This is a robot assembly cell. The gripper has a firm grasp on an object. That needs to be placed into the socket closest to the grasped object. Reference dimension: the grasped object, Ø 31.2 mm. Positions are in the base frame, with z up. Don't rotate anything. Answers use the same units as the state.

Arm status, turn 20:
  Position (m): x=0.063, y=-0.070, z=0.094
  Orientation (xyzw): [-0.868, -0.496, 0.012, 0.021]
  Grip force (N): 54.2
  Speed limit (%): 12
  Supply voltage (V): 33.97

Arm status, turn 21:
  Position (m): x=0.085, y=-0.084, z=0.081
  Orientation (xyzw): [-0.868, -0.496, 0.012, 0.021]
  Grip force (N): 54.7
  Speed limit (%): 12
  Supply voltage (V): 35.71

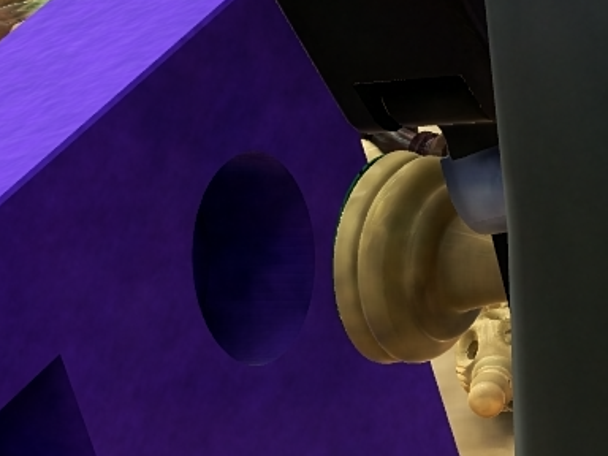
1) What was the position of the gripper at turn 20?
x=0.063, y=-0.070, z=0.094
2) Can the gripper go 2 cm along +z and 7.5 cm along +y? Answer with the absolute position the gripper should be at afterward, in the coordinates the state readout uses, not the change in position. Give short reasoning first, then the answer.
Now at x=0.085, y=-0.084, z=0.081
Move by x=0.000, y=0.075, z=0.020
x: 0.085 + 0.000 = 0.085
y: -0.084 + 0.075 = -0.009
z: 0.081 + 0.020 = 0.101
=> x=0.085, y=-0.009, z=0.101
